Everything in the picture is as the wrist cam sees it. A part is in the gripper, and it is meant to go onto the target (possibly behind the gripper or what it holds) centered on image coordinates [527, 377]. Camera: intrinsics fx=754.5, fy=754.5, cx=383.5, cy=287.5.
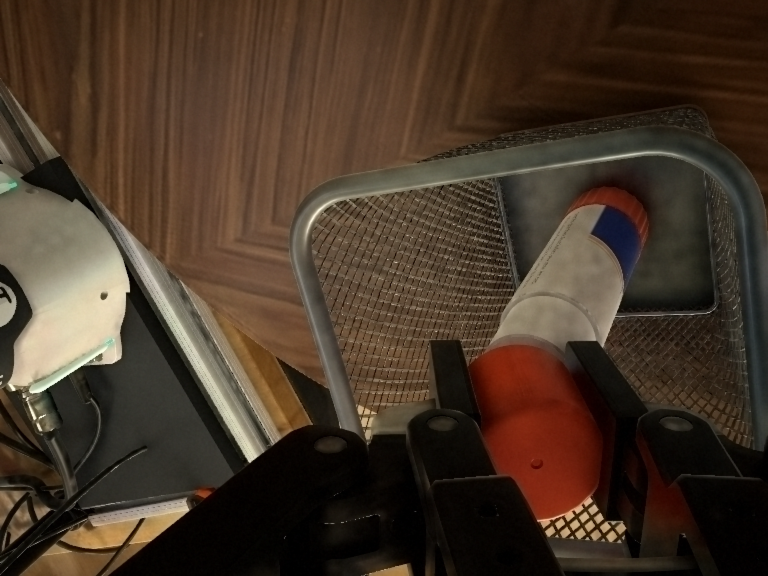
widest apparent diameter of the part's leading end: 123 px
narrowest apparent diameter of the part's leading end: 109 px
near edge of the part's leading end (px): (535, 346)
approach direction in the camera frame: [0.42, -0.43, 0.80]
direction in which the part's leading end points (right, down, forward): [0.00, -0.32, 0.95]
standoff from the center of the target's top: 10.6 mm
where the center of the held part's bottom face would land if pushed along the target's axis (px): (527, 375)
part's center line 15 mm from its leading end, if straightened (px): (493, 440)

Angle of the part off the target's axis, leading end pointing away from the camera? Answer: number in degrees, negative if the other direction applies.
+17

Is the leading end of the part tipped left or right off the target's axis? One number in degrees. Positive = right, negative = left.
-20

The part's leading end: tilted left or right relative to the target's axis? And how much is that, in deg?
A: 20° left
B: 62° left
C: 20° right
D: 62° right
A

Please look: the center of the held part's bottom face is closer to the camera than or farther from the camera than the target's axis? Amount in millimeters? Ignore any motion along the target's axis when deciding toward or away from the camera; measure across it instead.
0.6 mm closer
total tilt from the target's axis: 26°
